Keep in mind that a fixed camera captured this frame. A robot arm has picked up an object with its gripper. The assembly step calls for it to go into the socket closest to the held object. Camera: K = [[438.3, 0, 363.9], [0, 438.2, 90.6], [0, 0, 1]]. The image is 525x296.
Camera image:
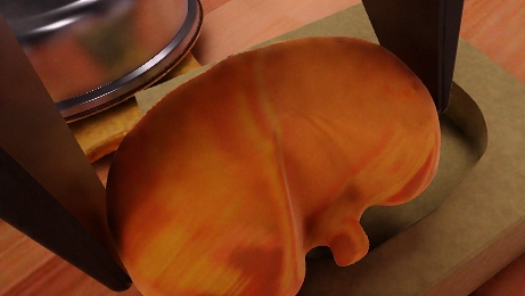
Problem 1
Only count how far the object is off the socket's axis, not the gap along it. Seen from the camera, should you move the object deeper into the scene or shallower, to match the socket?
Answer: Deeper
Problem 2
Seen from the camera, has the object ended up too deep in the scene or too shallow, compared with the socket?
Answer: Too shallow
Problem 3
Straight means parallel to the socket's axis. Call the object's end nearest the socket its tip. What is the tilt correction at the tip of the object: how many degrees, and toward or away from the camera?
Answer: 2° away from the camera
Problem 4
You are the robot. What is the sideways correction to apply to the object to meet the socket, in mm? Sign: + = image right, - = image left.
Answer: +18 mm
